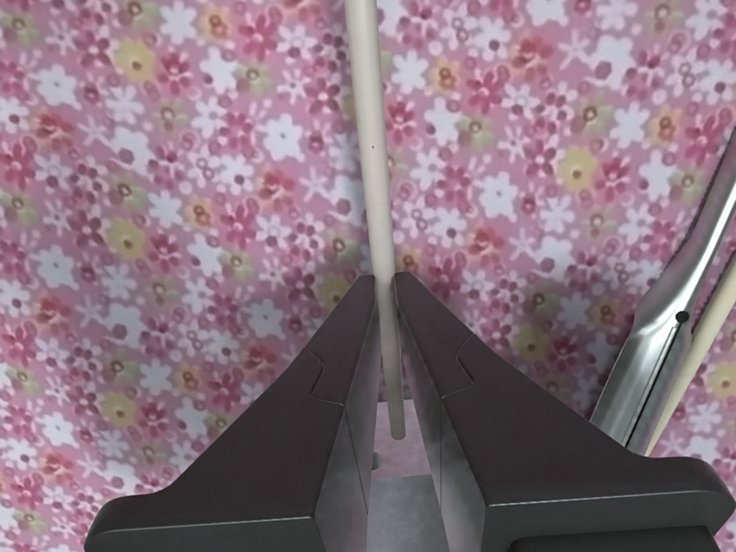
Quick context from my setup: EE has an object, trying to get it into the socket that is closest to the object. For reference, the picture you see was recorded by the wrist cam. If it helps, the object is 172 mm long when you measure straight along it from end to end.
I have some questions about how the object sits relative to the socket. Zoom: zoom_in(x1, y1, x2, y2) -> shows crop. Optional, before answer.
zoom_in(310, 350, 500, 540)
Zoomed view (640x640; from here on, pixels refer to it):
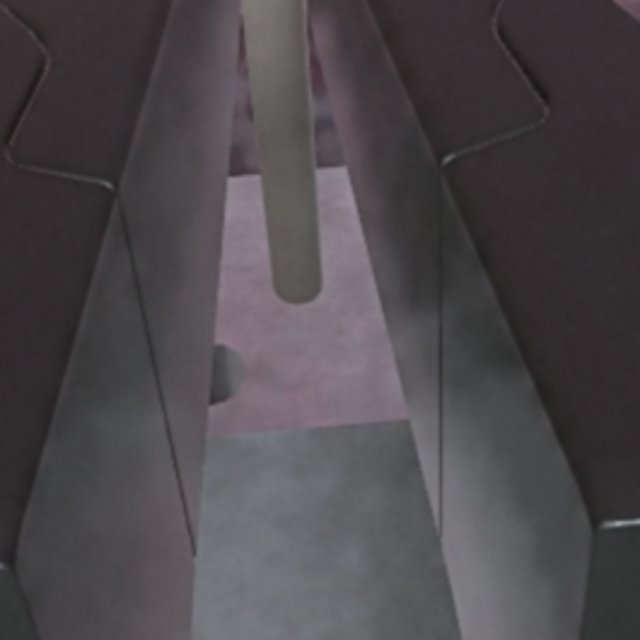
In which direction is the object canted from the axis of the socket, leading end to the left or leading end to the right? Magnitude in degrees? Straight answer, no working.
Left, 1°
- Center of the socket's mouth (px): (194, 375)
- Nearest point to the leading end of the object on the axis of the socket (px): (182, 283)
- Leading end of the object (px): (298, 288)
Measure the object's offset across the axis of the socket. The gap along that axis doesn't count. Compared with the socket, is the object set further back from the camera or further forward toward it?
Further forward
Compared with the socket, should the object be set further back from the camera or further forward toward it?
Further back
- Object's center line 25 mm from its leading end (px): (278, 58)
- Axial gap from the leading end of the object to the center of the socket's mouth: 9 mm
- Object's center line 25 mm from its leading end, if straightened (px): (269, 25)
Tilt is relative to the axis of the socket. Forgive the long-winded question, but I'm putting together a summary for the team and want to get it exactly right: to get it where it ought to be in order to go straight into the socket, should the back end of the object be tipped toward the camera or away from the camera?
Away
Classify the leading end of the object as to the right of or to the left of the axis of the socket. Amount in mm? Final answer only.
Right, 10 mm
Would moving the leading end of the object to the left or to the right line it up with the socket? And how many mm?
Left, 10 mm
